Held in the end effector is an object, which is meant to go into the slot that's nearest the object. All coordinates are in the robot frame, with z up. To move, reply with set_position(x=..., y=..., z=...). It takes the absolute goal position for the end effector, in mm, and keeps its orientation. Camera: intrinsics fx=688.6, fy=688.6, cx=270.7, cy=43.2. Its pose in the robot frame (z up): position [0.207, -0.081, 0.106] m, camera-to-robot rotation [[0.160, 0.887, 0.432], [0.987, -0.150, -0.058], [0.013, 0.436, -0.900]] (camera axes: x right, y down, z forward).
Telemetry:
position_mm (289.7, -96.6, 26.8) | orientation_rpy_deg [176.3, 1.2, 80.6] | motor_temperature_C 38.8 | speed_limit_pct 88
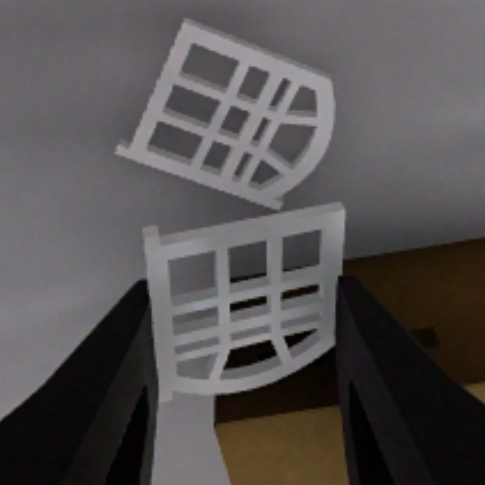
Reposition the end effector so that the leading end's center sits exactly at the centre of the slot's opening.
set_position(x=292.6, y=-80.4, z=20.3)
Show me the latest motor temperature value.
38.8 C
